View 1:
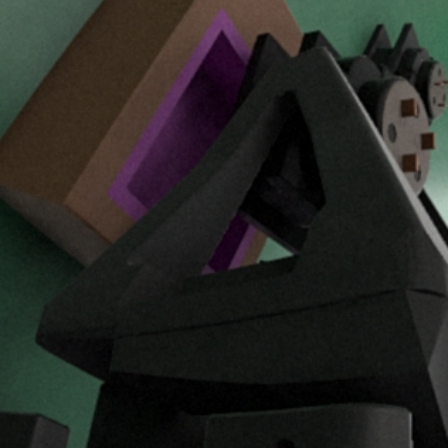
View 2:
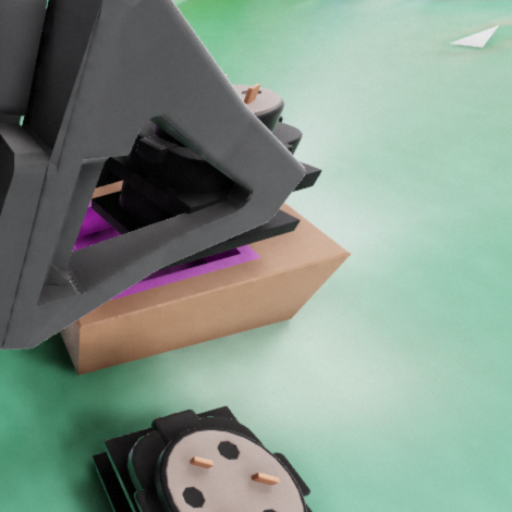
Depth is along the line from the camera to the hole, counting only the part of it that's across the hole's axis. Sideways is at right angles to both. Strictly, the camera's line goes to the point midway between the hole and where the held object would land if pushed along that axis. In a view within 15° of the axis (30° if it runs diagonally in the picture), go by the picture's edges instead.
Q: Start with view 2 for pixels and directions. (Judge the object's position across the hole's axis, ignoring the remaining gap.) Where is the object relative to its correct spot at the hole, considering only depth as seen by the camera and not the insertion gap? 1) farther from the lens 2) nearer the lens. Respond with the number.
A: 2
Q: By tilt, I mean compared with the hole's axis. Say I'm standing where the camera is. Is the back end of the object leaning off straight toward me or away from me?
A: Away
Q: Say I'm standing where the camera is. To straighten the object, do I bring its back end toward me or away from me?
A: Toward
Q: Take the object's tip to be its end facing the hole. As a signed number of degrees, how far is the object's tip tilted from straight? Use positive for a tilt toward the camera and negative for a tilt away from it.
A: +10°
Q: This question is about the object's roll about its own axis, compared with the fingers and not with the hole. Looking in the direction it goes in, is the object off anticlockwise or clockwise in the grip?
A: anticlockwise
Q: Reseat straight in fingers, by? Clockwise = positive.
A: +6°
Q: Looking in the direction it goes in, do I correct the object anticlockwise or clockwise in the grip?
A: clockwise
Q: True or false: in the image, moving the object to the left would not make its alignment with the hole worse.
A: True
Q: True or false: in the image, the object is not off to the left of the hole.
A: True
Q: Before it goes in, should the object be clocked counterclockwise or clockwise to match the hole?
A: clockwise
